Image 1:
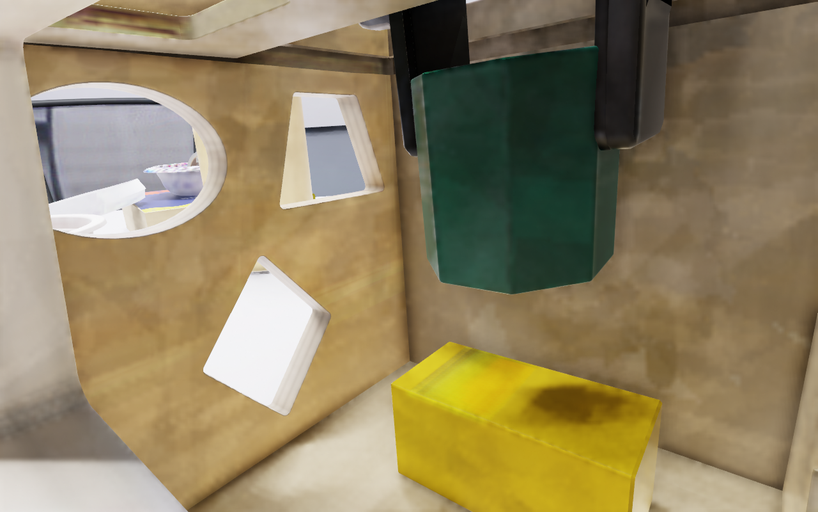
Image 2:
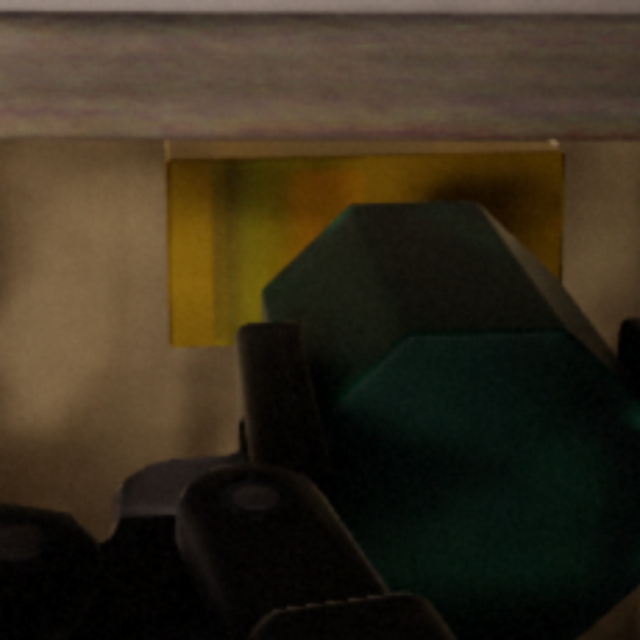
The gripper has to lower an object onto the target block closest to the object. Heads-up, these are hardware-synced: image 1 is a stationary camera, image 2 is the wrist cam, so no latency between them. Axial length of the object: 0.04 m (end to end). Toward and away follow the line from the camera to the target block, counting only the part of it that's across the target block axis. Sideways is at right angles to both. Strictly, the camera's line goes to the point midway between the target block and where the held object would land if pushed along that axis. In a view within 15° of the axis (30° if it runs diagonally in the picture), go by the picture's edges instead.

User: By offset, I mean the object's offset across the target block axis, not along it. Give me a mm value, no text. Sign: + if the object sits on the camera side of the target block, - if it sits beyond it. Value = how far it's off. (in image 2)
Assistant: -2.0
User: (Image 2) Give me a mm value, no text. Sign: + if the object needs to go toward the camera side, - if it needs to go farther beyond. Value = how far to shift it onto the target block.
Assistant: 2.0
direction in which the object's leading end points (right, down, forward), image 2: [-0.03, -0.24, 0.97]
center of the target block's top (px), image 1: (517, 390)
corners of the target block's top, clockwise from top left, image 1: (388, 383), (449, 339), (664, 399), (635, 477)
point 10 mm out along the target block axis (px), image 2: (376, 269)
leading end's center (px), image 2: (408, 340)
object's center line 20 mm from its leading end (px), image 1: (511, 167)
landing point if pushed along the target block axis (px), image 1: (514, 395)
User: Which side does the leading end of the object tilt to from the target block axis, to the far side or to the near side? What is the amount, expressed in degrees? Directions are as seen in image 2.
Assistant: 4.1° to the near side
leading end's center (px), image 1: (515, 257)
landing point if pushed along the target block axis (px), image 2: (368, 264)
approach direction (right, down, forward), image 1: [0.06, 0.96, 0.27]
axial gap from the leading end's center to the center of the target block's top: 34.7 mm
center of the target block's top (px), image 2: (366, 250)
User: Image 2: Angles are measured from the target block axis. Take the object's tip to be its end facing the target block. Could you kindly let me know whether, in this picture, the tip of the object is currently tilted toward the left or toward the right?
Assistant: The tip is tilted toward the right.
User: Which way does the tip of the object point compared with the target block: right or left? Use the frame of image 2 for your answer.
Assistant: Right
